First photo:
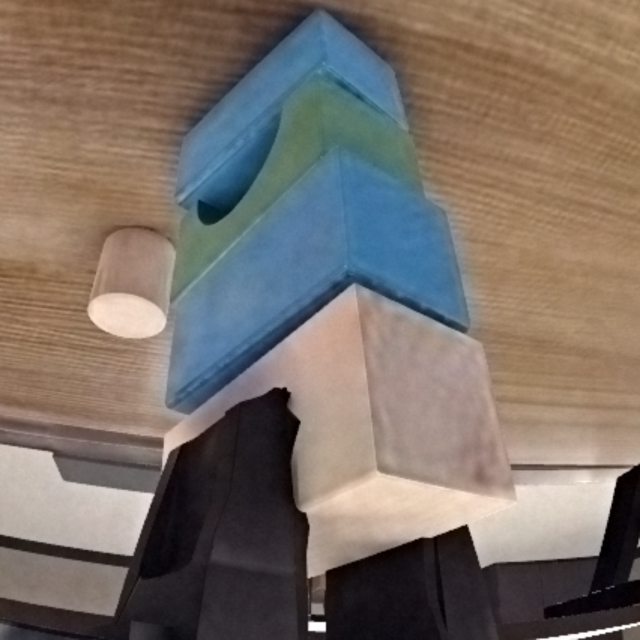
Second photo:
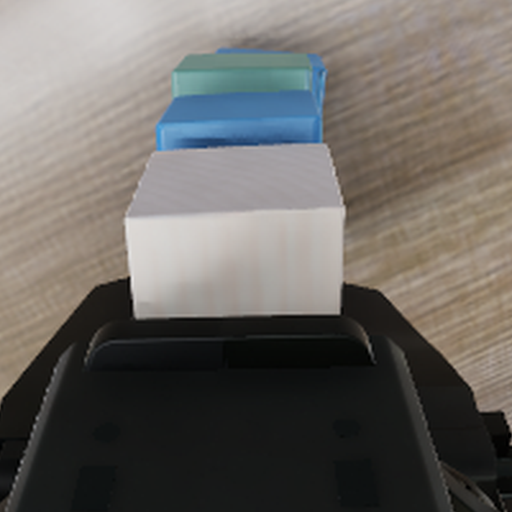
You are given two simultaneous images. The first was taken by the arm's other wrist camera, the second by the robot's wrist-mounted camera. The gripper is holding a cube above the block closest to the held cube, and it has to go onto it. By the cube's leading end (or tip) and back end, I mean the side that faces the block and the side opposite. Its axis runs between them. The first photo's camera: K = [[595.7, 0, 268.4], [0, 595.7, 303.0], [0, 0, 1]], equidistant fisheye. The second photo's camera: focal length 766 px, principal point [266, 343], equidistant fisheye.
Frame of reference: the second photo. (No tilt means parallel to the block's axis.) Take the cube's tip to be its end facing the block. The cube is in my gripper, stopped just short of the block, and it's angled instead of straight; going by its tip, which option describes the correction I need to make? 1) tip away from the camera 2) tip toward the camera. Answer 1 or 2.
1
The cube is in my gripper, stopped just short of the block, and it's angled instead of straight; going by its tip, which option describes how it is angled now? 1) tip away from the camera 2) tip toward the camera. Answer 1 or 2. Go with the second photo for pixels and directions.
2
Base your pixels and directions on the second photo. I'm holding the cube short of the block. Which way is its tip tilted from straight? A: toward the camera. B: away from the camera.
A
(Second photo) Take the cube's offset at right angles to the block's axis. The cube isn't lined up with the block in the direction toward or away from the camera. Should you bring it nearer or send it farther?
Nearer
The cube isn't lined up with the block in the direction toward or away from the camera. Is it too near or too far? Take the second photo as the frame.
Too far
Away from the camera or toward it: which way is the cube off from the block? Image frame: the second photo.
away
